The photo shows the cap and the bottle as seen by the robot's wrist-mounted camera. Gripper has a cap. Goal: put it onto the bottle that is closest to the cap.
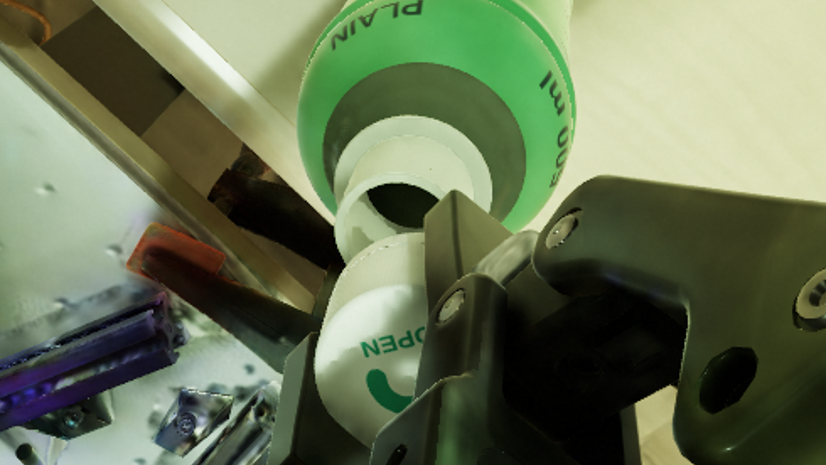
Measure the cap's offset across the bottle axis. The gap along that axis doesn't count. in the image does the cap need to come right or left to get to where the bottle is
left
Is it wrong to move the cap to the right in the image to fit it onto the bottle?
Yes
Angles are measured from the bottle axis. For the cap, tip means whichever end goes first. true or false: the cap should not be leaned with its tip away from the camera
true
